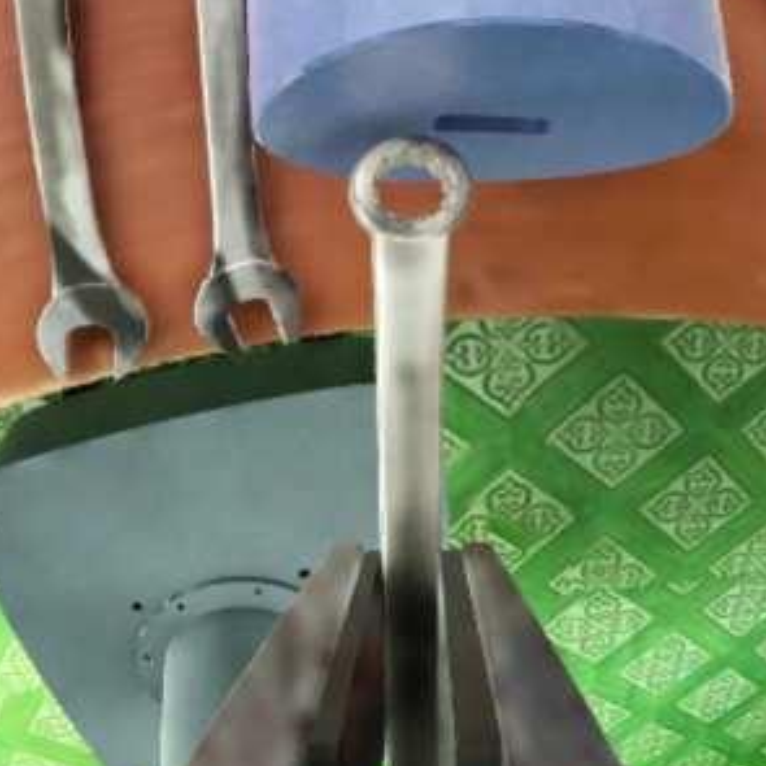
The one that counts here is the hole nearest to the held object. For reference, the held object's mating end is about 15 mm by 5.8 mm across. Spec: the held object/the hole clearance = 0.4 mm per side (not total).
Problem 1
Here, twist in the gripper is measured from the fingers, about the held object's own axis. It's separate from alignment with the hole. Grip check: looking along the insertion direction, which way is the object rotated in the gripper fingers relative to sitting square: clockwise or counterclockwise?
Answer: Clockwise

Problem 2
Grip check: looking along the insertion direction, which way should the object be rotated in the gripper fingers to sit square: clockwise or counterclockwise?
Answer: Counterclockwise

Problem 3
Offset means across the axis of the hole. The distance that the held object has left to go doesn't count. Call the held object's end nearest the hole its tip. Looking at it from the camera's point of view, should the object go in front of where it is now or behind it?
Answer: behind

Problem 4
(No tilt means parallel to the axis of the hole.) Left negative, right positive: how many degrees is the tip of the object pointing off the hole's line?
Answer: 4°

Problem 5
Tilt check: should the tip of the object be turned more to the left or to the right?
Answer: left

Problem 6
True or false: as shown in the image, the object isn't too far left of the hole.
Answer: False

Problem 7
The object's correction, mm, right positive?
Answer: 10.5 mm

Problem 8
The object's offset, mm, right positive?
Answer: -10.5 mm
